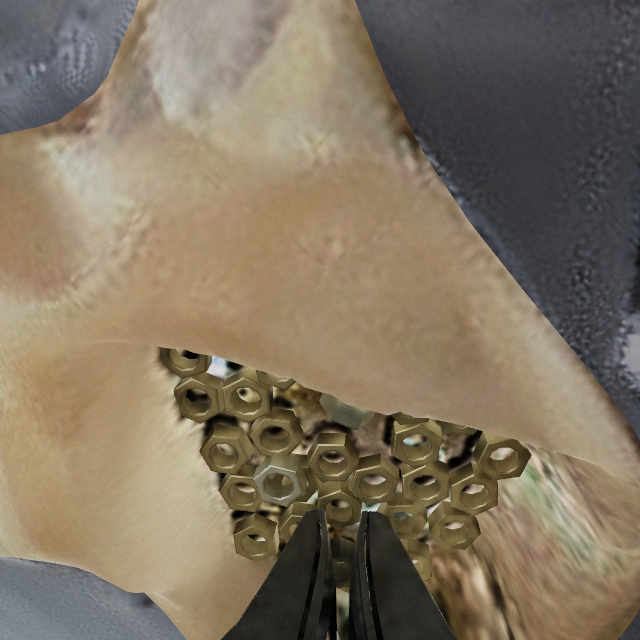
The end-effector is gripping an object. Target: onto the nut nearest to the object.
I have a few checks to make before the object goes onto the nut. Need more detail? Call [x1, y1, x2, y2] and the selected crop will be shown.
[250, 430, 410, 590]
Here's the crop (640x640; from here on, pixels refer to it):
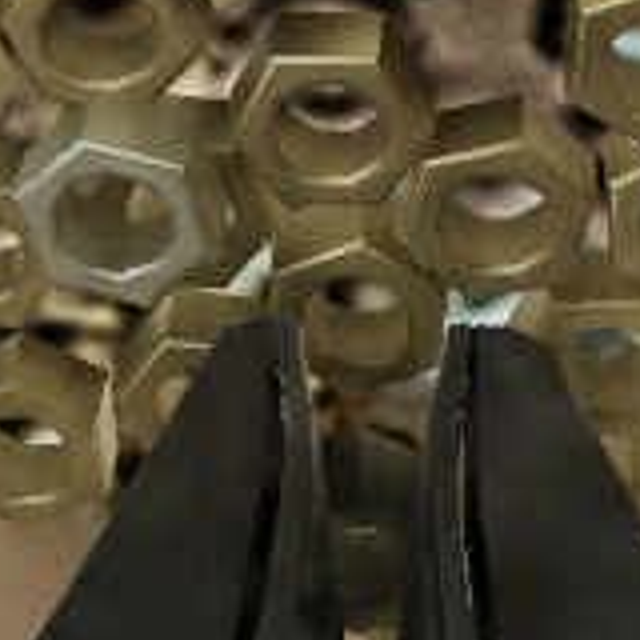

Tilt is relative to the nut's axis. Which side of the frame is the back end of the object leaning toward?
Right

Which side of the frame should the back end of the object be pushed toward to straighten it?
Left

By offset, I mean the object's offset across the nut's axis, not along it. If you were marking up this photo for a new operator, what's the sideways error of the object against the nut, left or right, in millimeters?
Right, 1 mm

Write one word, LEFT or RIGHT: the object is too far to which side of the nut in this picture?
RIGHT

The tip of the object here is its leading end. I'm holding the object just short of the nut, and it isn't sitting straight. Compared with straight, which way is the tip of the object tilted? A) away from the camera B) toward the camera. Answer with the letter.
B

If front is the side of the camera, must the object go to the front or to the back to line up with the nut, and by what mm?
To the front, 4 mm.

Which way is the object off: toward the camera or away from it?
Away from the camera, 4 mm.

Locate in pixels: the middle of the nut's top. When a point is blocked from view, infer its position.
(356, 323)

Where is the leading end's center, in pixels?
(361, 492)

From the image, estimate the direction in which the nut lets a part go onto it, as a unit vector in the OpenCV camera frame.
[0.09, -0.39, 0.92]

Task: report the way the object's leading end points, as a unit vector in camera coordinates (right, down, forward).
[0.04, -0.50, 0.86]

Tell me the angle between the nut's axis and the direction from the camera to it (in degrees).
42

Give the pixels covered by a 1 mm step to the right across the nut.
22.3

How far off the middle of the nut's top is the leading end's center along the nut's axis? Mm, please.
6 mm

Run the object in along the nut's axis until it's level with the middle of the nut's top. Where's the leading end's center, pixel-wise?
(368, 400)
